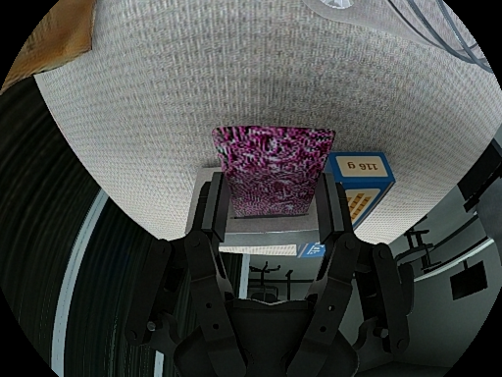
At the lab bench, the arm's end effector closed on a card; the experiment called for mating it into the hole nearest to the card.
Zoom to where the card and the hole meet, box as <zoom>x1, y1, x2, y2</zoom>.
<zoom>220, 80, 370, 230</zoom>
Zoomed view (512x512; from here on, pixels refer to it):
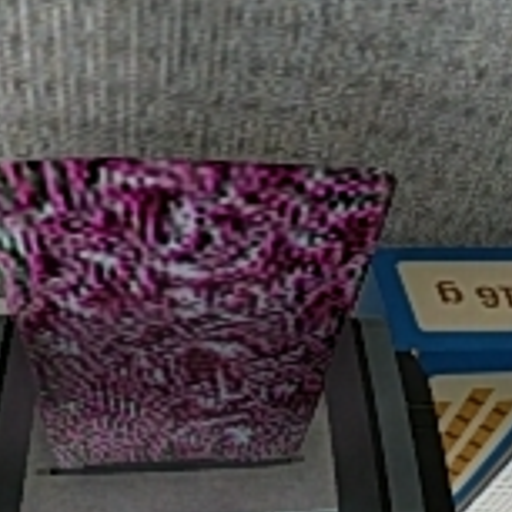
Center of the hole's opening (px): (171, 465)
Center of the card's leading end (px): (178, 461)
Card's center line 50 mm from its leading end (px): (183, 335)
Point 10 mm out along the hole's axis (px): (171, 444)
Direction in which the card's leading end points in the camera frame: [0.08, 0.55, 0.83]
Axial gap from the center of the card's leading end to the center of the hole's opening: 2.0 mm
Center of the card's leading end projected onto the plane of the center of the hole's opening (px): (178, 465)

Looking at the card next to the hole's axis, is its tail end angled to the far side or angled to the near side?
Near side

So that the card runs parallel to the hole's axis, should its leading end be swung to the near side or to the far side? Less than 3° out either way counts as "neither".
Near side
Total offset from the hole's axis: 1.8 mm
